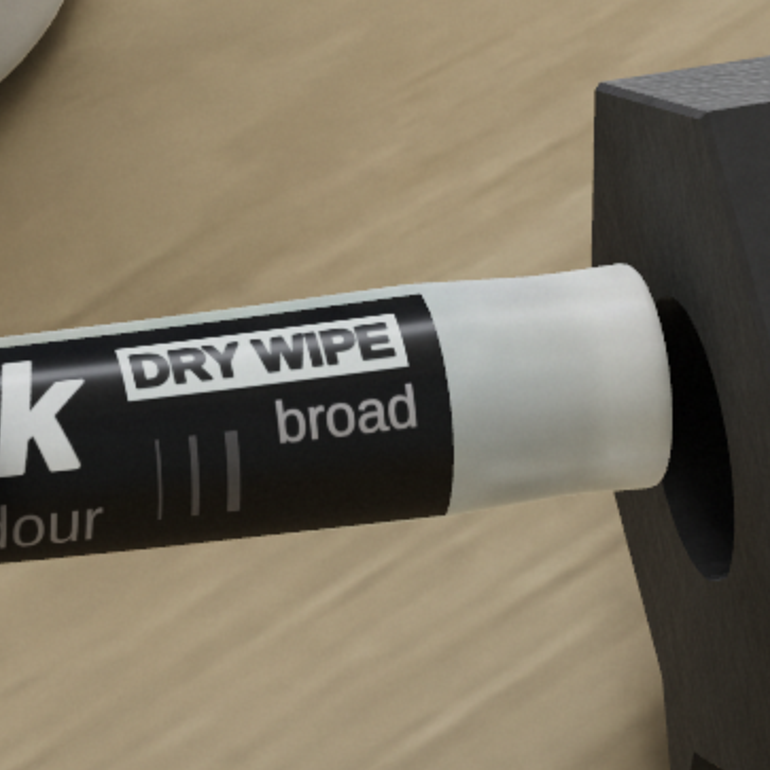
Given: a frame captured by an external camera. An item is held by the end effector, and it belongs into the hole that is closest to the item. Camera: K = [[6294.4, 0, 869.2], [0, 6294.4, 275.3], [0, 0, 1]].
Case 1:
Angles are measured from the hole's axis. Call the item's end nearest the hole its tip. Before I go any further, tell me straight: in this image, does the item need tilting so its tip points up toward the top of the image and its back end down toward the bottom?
Yes

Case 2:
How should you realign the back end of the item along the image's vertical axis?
Tilt it down

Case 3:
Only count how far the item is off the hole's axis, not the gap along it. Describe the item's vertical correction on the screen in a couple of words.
Move it down

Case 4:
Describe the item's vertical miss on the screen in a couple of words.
Too far up

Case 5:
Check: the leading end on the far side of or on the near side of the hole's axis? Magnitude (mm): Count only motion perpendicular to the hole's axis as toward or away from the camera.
2.7 mm to the near side

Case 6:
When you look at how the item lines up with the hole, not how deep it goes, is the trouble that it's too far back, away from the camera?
No

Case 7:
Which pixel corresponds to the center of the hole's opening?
(688, 442)

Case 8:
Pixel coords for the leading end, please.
(640, 377)

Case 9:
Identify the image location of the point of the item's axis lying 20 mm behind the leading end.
(398, 404)

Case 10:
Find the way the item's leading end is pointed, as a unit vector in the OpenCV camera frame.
[0.95, -0.10, 0.31]

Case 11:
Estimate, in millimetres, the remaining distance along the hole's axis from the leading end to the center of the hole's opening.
3.7 mm

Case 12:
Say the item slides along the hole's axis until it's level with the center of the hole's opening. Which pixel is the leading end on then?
(685, 370)

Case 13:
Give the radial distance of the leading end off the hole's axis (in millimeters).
6.4
